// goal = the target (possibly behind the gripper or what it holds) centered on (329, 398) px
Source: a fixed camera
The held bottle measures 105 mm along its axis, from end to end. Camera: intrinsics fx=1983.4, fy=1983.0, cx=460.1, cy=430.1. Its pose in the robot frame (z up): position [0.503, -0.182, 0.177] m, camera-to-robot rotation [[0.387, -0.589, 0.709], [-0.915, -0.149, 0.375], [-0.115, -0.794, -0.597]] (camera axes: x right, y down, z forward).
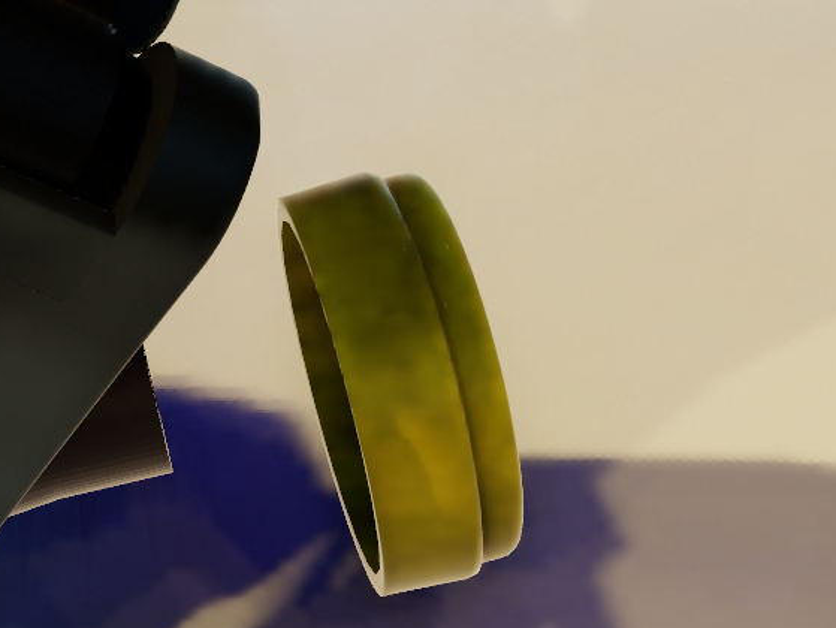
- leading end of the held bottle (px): (137, 320)
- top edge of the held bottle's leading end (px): (101, 167)
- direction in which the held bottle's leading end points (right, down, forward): [0.96, -0.23, 0.14]
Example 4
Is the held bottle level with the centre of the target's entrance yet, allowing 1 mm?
no
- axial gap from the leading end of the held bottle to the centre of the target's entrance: 15.5 mm
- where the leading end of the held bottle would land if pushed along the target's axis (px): (290, 282)
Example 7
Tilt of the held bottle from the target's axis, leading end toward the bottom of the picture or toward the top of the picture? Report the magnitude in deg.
1° down
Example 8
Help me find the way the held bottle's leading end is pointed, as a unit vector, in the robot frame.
[0.60, -0.80, -0.01]
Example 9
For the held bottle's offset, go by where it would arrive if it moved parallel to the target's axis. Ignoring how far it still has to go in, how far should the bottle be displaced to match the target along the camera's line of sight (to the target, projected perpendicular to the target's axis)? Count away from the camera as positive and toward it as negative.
-9.3 mm
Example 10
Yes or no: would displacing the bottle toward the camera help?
Yes
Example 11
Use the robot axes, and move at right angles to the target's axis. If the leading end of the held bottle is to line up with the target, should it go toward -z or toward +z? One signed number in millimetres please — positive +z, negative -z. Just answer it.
-4.7
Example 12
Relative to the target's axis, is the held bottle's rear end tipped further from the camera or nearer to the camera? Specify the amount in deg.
1° further
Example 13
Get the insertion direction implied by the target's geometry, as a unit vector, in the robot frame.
[0.63, -0.78, 0.00]
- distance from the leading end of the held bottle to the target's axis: 15.0 mm
